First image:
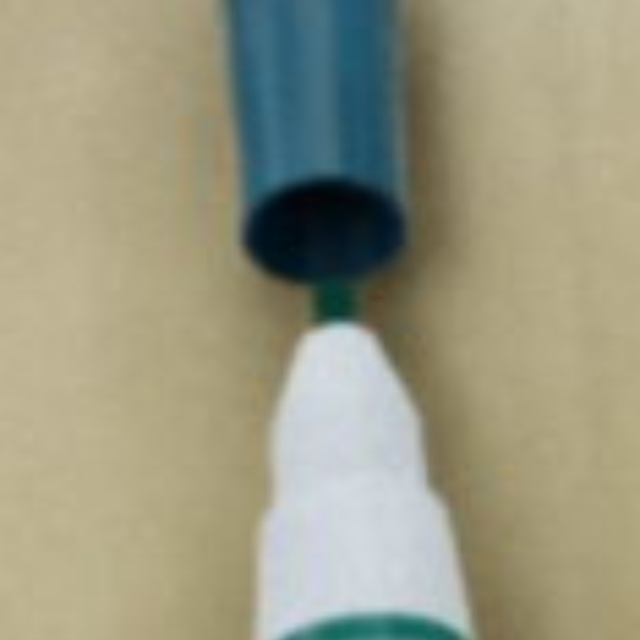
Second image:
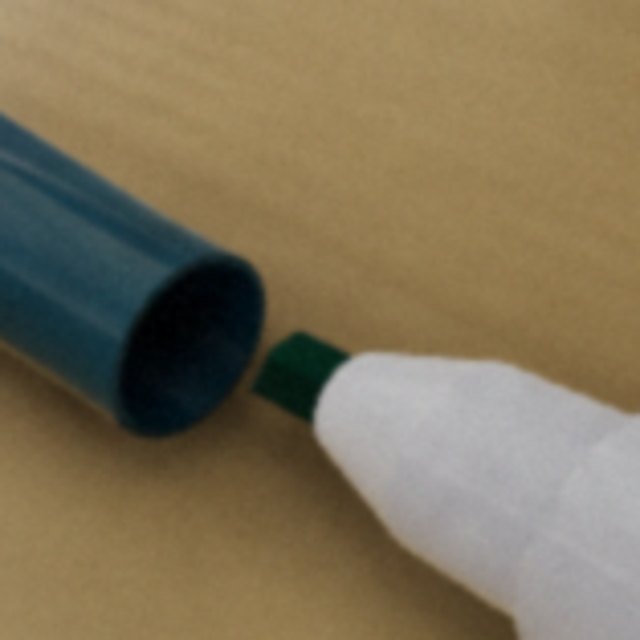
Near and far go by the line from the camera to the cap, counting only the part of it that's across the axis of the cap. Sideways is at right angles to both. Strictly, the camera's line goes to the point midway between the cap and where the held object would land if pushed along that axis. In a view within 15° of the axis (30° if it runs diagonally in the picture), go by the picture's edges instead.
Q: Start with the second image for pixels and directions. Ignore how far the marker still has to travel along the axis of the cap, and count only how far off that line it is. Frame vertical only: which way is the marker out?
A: Toward the top
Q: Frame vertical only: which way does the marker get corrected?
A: Toward the bottom
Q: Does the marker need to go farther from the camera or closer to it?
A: Farther from the camera, by 1.4 mm.
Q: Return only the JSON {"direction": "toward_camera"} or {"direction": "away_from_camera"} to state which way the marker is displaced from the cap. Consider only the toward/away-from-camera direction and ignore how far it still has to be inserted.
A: {"direction": "toward_camera"}
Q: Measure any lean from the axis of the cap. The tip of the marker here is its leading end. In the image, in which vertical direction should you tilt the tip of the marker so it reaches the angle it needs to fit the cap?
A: Up
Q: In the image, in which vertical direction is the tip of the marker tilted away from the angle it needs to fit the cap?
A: Down
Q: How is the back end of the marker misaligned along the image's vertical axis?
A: Tilted up
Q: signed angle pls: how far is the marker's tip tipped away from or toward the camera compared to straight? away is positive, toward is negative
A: +2°
